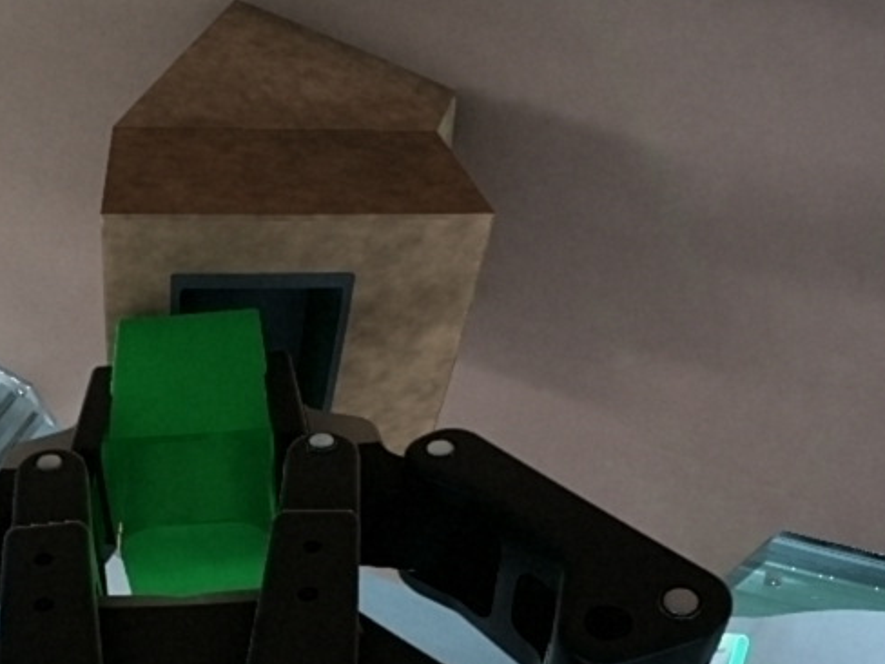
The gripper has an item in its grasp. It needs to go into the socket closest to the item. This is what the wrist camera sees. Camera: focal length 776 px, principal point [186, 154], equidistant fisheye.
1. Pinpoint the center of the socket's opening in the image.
[252, 398]

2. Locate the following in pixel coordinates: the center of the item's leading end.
[198, 413]

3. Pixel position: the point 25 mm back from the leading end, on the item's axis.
[201, 491]

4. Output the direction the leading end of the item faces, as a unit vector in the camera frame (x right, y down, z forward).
[-0.01, -0.43, 0.90]

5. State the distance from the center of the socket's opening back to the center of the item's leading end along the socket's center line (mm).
1.7

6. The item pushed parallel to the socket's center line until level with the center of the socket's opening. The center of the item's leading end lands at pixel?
[198, 408]

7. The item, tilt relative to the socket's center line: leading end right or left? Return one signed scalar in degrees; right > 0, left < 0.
0.7

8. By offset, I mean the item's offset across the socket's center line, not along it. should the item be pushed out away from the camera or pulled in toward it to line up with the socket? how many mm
pulled in toward the camera, 1.6 mm

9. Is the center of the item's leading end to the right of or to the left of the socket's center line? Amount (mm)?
13.3 mm left

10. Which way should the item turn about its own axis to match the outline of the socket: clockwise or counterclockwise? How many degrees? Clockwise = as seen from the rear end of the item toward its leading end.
6.4° clockwise

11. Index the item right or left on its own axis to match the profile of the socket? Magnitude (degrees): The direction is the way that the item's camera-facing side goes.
6.4° right

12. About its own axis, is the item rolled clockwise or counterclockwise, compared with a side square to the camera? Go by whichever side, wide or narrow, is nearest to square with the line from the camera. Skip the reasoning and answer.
counterclockwise

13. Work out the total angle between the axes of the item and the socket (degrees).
1.1
